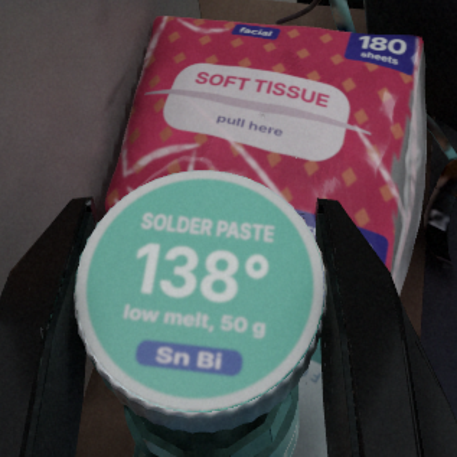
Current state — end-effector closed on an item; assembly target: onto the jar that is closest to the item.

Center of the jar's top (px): [204, 368]
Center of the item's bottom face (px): [203, 307]
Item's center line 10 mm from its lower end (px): [200, 285]
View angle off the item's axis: 19 deg
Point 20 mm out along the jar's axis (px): [190, 323]
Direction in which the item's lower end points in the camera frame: [0.01, 0.56, 0.83]

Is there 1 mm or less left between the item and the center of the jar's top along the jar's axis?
No
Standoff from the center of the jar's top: 27.1 mm
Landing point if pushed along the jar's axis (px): [221, 370]
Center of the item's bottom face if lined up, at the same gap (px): [184, 305]

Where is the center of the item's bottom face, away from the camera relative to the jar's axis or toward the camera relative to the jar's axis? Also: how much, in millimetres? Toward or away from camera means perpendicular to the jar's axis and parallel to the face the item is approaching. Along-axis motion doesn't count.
1.3 mm toward

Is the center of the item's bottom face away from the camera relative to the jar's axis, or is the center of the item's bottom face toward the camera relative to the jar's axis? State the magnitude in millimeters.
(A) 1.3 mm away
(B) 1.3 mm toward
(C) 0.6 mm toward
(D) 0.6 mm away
B

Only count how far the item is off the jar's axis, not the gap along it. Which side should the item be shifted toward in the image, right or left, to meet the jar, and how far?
Left, 2.8 mm

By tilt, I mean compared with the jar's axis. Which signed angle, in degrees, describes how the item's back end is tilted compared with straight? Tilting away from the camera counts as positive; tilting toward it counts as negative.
-8°

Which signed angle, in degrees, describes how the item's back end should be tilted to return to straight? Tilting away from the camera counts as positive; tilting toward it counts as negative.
+8°
